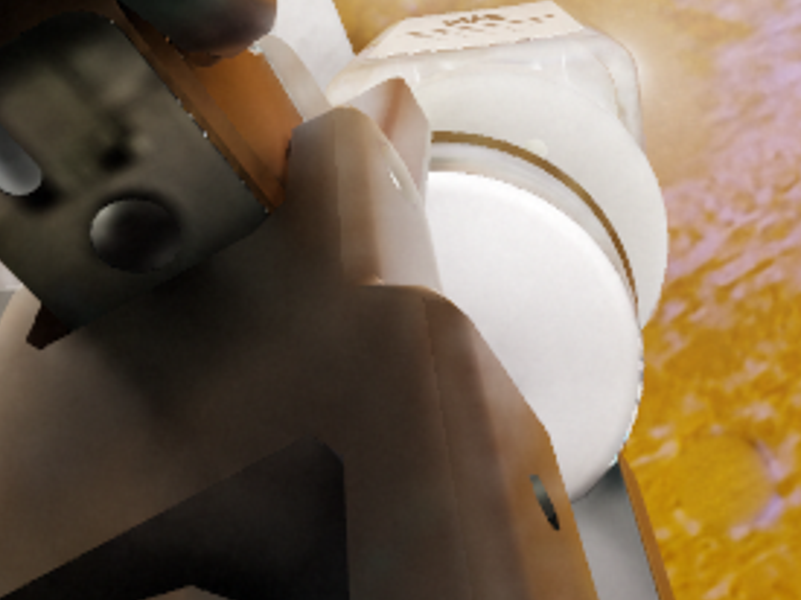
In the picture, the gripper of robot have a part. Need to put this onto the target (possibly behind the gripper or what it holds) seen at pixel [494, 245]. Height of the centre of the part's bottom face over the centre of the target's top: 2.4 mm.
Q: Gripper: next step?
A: Swing the part's back end 4° nearer to the camera, pivoting on its leading end. Shift the part 0.006 m to the right and 0.008 m nearer to the camera. Then guide it straight on.
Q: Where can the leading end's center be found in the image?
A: [444, 315]
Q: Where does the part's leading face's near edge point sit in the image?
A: [450, 129]
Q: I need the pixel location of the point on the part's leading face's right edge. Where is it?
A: [637, 323]
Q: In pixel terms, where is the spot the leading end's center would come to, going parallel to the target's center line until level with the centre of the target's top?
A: [445, 307]
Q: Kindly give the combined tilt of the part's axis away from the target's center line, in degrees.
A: 4°
